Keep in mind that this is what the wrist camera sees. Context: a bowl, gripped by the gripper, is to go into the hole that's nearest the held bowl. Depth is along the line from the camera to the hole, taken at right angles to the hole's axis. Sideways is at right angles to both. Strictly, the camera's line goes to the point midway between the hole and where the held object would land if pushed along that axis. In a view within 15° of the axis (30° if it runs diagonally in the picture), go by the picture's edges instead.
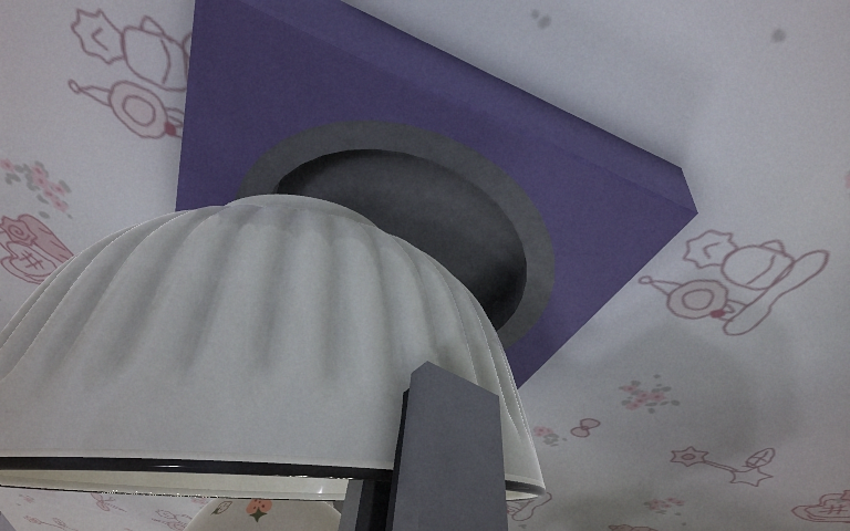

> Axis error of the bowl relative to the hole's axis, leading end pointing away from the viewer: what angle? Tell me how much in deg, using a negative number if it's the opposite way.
-18
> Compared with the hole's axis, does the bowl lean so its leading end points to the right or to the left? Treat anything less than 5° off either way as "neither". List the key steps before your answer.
Leading end at [301, 241]
50 mm back along its center line: [274, 432]
If it were straight, that would be at [219, 397]
The difference has a component of 60.3 px to the right
At about 4.73 px/mm, that's 60.3 / 4.73 = 12.7 mm
Its tail end leans asin(12.7 / 50) = 15° that way, so its leading end points to the left
=> left
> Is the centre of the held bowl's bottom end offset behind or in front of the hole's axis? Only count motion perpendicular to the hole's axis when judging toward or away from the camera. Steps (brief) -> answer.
Leading end at [301, 241], hole at [389, 269]
Gap along the axis ≈ 17.4 mm
Pushed straight in, it lands at [320, 204]
Its miss has a component of 35.2 px toward the viewer
Scale that way ≈ 2.4 px/mm
Offset = 35.2 / 2.4 = 14.7 mm
=> in front
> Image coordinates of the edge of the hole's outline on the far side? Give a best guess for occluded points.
[352, 344]
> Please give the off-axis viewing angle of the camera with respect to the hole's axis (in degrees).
44°
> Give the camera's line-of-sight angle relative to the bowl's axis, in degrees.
63°
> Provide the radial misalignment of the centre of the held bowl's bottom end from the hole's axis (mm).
30.6 mm
